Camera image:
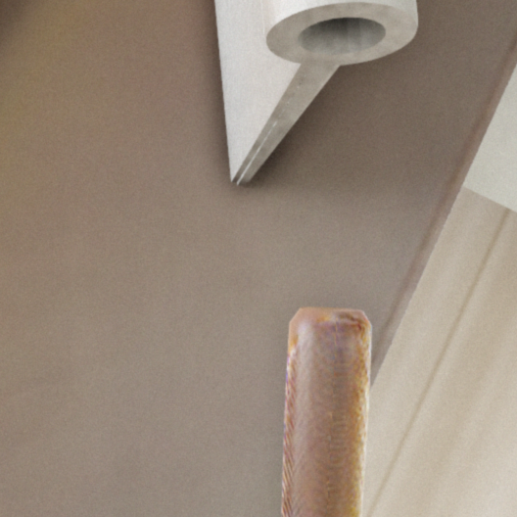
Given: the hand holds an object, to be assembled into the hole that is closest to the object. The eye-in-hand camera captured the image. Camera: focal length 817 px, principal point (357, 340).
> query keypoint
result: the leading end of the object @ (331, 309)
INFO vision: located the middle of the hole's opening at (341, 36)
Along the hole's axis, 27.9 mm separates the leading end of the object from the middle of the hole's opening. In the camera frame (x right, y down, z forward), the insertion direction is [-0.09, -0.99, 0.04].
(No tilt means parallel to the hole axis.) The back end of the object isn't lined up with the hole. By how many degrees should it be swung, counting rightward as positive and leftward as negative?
+8°

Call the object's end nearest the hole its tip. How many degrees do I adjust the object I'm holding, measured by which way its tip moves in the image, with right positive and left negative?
-8°

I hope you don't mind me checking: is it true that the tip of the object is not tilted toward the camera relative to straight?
No

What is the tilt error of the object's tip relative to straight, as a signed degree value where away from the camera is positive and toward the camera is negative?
-8°

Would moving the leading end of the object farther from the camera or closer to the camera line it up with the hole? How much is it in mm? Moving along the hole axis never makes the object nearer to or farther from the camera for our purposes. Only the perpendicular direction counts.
0 mm

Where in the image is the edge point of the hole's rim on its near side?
(340, 17)

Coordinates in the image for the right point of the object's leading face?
(373, 311)

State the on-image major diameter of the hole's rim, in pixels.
89 px

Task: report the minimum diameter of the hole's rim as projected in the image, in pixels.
36 px

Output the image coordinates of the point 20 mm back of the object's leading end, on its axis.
(322, 501)

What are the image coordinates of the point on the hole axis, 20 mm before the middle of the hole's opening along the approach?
(360, 229)

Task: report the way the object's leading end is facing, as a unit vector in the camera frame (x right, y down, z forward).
[0.05, -0.99, -0.10]

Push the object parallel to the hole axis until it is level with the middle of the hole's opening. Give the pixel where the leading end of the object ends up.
(306, 38)
